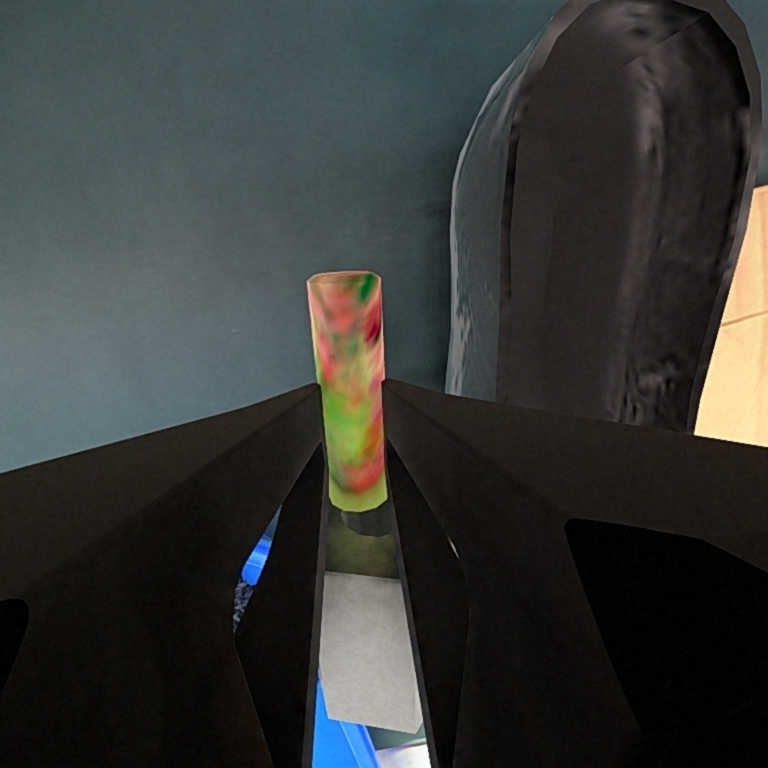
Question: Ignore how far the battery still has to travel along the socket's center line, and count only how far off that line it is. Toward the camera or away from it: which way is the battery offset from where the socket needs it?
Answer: Away
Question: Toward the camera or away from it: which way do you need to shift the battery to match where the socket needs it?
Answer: Toward
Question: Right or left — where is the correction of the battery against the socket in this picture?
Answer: Right
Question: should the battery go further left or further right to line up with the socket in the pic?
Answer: further right
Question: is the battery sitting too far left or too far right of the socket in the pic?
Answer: too far left
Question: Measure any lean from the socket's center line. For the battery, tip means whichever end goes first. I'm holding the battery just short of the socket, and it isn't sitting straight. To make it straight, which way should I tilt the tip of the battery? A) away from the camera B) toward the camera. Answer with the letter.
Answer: A
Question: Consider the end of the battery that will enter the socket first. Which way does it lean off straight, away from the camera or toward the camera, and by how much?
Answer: Toward the camera, 3°
